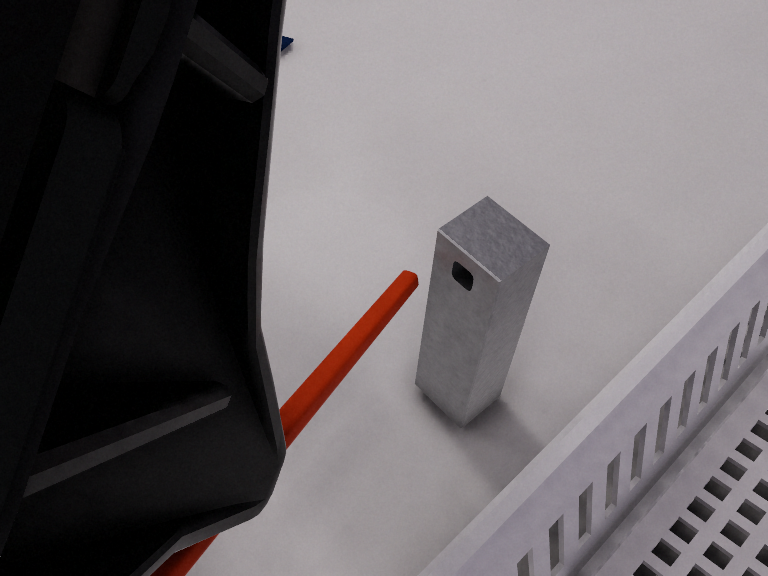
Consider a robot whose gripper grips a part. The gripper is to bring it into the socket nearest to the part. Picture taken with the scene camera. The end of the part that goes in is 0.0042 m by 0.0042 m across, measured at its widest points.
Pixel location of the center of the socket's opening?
(462, 276)

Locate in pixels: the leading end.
(411, 276)

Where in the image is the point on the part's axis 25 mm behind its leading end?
(347, 353)

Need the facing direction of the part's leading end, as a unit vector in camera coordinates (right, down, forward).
[0.54, -0.62, 0.57]

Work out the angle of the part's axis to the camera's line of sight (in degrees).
54

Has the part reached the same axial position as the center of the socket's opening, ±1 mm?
no

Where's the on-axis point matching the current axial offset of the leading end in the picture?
(442, 290)

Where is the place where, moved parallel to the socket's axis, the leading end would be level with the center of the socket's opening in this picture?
(431, 263)

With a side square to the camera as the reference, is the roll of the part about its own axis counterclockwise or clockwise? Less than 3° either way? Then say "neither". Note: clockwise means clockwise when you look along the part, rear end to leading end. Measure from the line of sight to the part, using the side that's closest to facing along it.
counterclockwise

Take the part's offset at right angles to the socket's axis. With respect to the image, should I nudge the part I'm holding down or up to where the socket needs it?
down

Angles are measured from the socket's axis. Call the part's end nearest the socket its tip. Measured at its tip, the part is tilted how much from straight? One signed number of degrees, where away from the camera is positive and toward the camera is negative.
+10°

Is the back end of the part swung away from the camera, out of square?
No

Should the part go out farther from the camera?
No

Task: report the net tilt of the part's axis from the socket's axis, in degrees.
16
